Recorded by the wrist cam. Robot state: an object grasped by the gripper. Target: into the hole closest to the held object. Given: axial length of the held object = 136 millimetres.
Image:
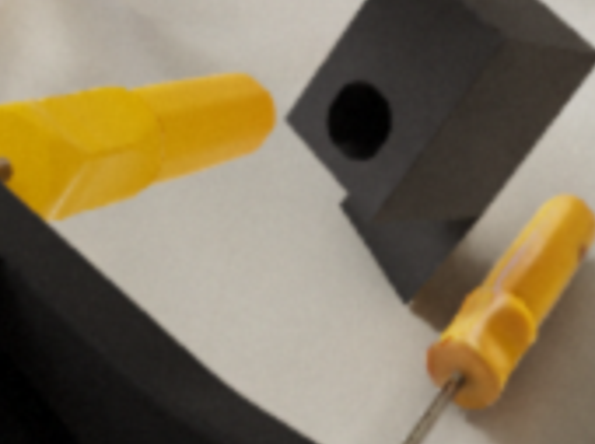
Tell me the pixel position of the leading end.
[246, 112]
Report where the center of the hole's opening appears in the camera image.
[358, 120]
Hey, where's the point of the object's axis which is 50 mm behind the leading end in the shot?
[10, 169]
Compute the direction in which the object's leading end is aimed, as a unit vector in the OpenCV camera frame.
[0.45, 0.04, 0.89]
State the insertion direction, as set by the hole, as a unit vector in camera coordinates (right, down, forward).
[0.63, 0.17, 0.76]
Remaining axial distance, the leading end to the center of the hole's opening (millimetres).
31 mm
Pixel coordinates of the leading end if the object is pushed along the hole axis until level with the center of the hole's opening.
[373, 119]
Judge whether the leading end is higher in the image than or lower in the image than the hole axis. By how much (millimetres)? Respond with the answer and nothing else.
0 mm
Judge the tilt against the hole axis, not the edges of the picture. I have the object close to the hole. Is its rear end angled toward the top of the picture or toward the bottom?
Bottom
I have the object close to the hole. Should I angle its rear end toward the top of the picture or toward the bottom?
Top
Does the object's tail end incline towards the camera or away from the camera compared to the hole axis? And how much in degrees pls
Towards, 12.5°
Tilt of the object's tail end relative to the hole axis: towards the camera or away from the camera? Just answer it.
Towards
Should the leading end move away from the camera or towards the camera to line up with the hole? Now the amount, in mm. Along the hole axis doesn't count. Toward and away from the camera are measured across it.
Away, 3 mm
